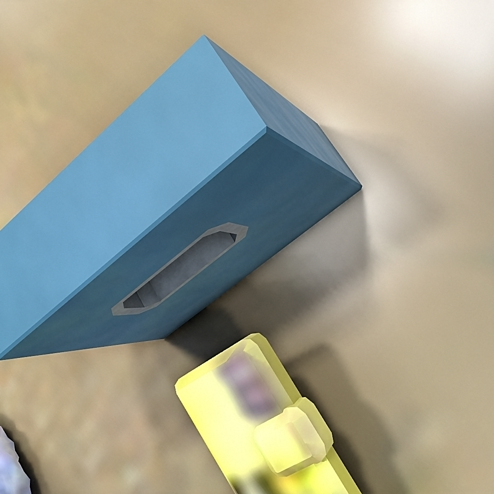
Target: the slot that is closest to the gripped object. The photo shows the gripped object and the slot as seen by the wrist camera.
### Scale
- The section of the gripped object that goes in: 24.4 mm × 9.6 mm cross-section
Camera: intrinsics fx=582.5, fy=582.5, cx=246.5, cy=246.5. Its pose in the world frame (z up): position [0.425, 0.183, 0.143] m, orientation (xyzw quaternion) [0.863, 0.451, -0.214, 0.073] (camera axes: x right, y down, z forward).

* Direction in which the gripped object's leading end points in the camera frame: [-0.53, -0.84, 0.12]

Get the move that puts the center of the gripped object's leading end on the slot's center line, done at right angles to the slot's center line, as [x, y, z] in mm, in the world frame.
[0.0, 7.5, 9.0]

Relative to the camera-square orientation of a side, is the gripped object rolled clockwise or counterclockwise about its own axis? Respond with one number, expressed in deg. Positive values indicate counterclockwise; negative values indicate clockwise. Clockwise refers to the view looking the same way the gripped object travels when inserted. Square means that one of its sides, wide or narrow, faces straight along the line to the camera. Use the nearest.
31
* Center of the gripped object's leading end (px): [214, 356]
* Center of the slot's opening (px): [180, 271]

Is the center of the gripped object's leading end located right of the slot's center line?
No

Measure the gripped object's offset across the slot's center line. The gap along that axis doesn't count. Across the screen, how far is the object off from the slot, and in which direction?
3 mm to the left

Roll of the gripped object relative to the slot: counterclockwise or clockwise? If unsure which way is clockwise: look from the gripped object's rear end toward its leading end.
Counterclockwise

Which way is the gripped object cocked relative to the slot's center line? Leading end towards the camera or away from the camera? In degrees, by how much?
Towards, 11°

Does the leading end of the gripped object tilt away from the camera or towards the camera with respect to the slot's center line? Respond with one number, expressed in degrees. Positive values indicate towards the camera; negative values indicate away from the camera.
11

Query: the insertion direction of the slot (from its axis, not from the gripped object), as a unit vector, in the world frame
[-1.00, 0.00, 0.00]

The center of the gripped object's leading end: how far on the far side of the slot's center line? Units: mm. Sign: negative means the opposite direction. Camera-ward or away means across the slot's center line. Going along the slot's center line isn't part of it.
11

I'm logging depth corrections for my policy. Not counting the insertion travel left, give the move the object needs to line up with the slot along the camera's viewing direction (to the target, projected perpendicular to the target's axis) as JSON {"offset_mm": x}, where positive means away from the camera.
{"offset_mm": -11}
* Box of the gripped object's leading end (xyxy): [168, 327, 260, 385]
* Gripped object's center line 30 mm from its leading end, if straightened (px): [283, 479]

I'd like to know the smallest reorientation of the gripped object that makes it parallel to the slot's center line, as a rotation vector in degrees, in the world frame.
[0, -10, 3]
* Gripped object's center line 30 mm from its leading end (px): [285, 474]

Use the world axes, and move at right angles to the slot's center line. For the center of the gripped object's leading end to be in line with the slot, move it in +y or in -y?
+y

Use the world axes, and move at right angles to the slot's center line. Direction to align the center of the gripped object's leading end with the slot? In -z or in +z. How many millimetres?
+z, 9 mm
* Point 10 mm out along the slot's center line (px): [201, 310]

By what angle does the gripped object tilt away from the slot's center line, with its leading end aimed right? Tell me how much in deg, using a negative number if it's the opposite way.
-2

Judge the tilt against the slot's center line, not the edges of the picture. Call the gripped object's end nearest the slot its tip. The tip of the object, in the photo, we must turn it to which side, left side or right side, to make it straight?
right
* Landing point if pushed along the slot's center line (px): [177, 290]
